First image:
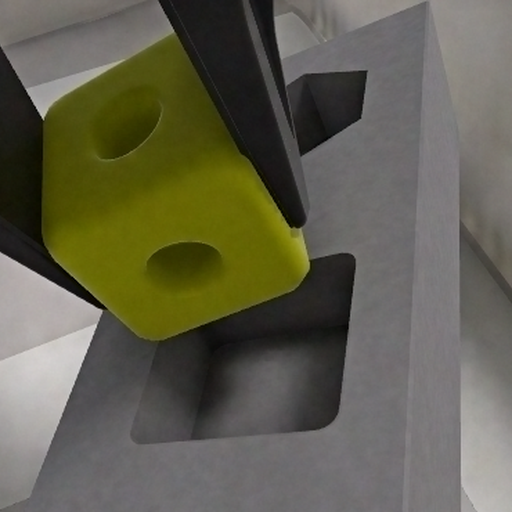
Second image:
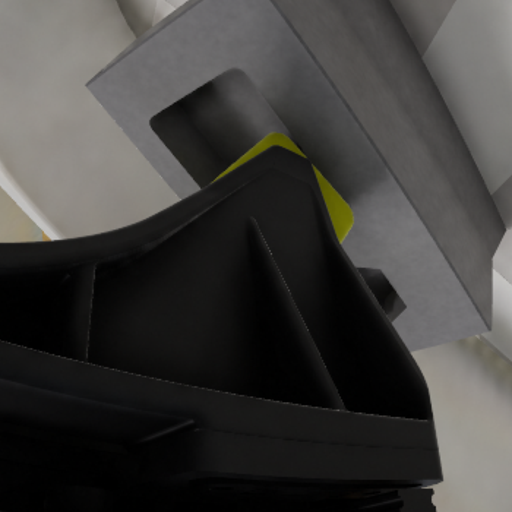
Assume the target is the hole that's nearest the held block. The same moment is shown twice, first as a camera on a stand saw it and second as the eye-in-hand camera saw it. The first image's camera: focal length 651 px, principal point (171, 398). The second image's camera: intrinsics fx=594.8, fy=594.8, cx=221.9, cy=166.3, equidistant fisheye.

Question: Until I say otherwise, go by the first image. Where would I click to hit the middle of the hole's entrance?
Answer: (241, 347)
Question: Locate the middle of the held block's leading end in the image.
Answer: (217, 251)
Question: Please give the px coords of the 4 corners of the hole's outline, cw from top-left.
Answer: (175, 290), (357, 248), (337, 428), (125, 445)
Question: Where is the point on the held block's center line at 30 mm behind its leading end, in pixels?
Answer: (133, 137)
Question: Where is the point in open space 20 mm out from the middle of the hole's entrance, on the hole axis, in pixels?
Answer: (187, 263)
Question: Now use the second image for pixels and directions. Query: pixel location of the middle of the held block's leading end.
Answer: (283, 200)
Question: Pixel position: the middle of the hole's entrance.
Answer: (228, 144)
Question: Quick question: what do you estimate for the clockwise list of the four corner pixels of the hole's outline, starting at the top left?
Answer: (145, 121), (238, 63), (316, 169), (220, 211)
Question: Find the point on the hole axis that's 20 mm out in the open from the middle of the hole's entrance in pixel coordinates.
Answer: (203, 185)
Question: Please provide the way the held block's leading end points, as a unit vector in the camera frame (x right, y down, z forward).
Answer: [0.49, -0.40, 0.77]
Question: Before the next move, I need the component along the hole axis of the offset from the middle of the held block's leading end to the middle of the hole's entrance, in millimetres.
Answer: 5.2 mm
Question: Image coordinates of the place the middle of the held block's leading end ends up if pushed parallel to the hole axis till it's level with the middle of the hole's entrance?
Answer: (288, 189)
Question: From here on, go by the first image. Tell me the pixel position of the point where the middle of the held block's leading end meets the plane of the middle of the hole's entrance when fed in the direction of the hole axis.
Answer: (228, 270)
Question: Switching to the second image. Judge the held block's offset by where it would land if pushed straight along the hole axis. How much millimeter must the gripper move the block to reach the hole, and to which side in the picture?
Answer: 21.0 mm to the left
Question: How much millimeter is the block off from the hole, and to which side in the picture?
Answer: 21.0 mm to the right
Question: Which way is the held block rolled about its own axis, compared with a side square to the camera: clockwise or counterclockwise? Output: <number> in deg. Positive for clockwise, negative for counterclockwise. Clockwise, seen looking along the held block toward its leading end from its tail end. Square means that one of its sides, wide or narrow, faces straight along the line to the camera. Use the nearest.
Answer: 7.5
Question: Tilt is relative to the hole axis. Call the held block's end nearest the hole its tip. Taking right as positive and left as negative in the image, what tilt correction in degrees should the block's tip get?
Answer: -12.2°
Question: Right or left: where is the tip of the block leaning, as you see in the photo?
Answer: right
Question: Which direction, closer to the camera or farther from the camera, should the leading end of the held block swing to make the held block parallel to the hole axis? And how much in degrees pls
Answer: Closer, 3.9°
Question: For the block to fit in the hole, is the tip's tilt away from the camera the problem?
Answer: Yes
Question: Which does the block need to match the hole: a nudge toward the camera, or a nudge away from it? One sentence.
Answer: It needs a nudge toward the camera.
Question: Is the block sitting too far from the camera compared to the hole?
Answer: Yes
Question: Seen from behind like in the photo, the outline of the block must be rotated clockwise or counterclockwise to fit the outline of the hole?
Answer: clockwise
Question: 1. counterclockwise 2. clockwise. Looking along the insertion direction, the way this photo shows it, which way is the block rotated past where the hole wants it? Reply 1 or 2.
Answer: 1
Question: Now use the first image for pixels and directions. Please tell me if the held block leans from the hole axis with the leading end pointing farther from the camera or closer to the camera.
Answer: Farther
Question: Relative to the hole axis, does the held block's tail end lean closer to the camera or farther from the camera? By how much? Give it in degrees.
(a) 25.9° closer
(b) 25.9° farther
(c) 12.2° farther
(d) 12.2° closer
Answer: d
